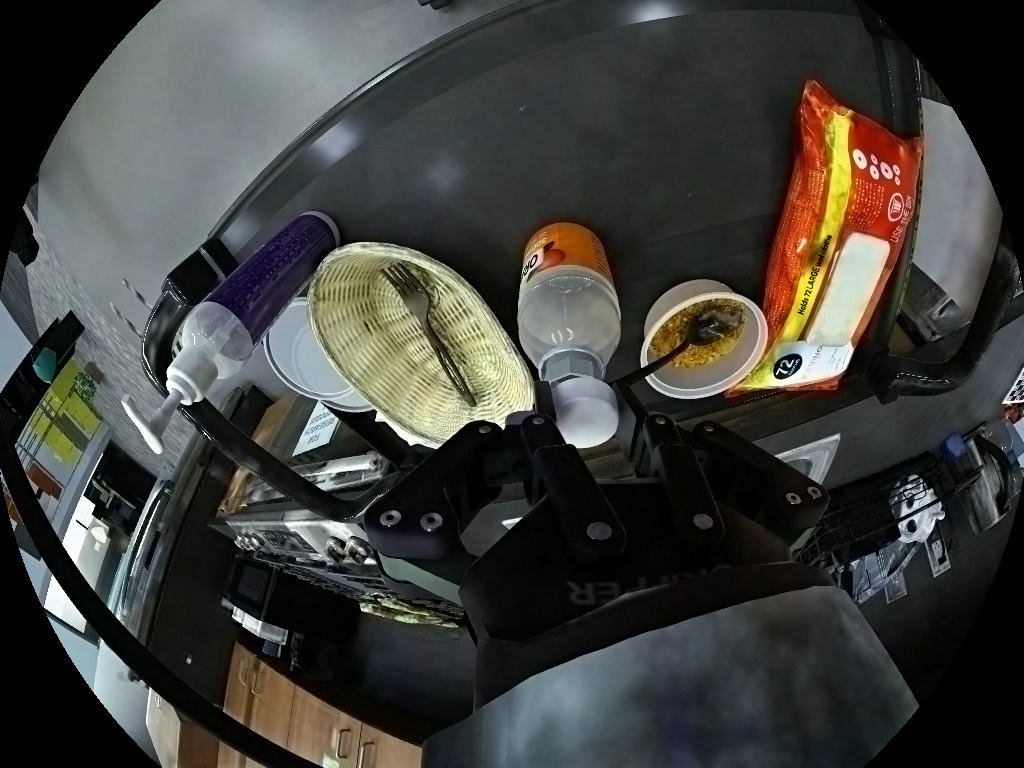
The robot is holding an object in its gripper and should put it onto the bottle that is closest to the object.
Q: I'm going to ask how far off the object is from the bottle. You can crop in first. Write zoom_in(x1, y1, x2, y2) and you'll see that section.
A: zoom_in(510, 350, 660, 500)
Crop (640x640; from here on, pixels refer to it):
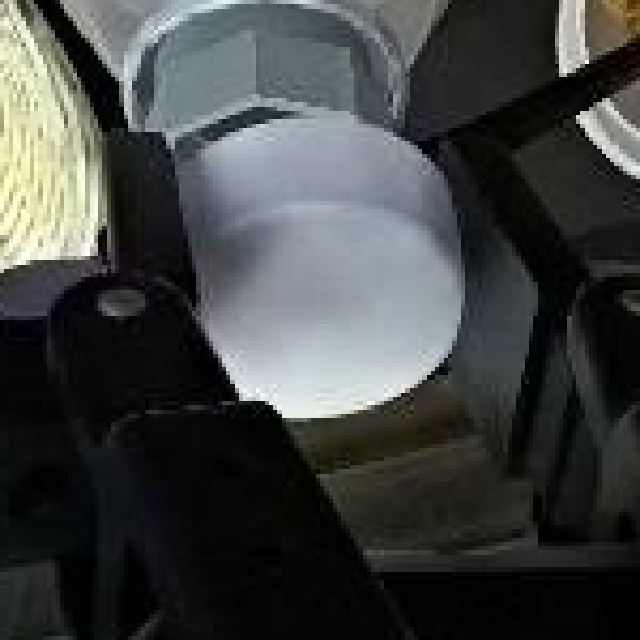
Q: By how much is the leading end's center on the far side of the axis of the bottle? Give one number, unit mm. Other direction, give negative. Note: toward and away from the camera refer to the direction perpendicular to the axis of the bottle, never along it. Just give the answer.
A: +4.1
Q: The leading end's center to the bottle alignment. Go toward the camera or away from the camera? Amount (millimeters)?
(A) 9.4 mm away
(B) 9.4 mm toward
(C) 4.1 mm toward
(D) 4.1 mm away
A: C
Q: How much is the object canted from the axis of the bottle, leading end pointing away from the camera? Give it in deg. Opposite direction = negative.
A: +5
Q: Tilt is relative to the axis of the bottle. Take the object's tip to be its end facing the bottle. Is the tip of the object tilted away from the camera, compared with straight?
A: Yes
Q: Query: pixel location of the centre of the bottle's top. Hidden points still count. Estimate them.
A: (270, 188)
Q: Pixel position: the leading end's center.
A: (303, 231)
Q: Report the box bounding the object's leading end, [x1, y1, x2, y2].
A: [150, 115, 454, 332]
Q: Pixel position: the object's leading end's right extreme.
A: (454, 219)
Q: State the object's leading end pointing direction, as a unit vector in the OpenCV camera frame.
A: [0.07, -0.66, 0.74]
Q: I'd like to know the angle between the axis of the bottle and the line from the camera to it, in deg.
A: 48°
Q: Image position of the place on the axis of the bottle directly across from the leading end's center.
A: (271, 210)
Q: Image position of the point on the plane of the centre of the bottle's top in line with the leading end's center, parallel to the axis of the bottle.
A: (301, 209)
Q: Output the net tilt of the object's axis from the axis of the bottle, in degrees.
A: 5°
